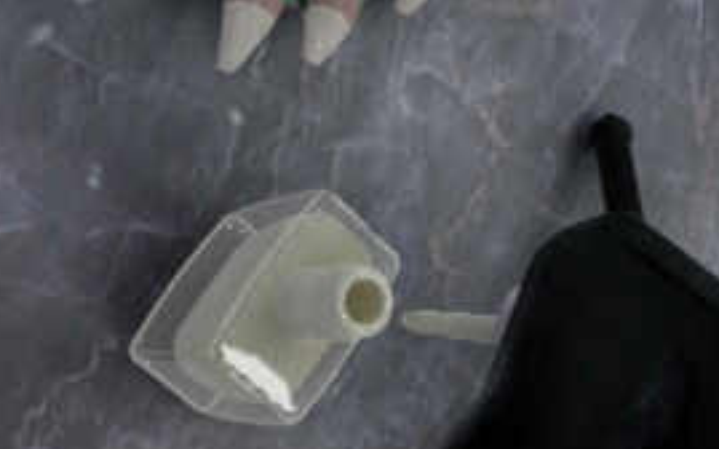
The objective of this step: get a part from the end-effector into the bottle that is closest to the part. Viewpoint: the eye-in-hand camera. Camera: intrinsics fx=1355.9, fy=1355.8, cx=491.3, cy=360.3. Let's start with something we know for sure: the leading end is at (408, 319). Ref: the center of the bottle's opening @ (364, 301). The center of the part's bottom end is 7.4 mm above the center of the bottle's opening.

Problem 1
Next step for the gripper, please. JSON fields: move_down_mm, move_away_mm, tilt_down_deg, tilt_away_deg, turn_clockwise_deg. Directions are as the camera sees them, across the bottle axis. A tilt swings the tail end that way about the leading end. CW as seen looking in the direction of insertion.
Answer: {"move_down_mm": -3.0, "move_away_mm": -2.1, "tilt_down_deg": -6, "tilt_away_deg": 0, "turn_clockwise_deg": 0}
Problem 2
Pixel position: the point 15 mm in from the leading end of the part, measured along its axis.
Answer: (475, 327)
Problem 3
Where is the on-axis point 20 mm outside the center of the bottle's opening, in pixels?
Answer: (451, 295)
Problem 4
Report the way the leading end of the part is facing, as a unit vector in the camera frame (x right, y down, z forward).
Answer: [-0.67, -0.10, 0.73]
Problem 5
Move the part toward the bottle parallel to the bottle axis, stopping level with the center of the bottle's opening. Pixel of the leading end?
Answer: (377, 321)
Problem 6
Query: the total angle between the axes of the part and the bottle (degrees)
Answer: 6 deg
